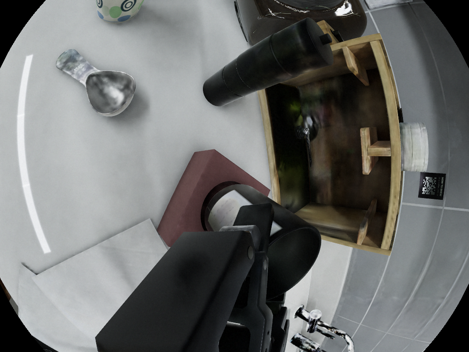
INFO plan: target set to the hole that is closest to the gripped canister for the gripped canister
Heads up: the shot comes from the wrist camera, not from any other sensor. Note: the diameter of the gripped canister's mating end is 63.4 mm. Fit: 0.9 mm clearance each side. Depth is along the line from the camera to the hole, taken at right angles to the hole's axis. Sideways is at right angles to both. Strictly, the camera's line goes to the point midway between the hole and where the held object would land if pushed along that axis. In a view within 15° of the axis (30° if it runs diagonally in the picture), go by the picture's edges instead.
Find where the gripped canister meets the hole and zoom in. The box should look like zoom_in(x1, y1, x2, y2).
zoom_in(170, 130, 360, 320)
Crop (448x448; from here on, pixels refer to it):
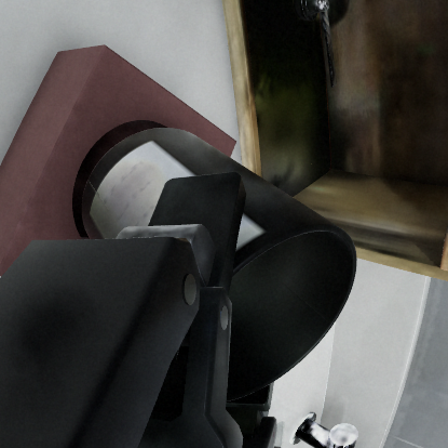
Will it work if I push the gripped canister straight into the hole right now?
No. Swing the gripped canister's rear end 16° toward the top of the picture and 6° further from the camera, pivoting on its leading end. Move the gripped canister 1.0 mm toward the bottom of the picture and 0.7 mm further from the camera. Then guide it straight in.
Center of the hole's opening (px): (138, 194)
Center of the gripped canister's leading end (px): (152, 196)
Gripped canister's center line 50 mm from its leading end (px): (213, 263)
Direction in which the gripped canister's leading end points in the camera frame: [-0.40, -0.27, 0.88]
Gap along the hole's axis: 10.2 mm
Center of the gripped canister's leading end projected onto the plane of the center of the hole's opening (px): (138, 191)
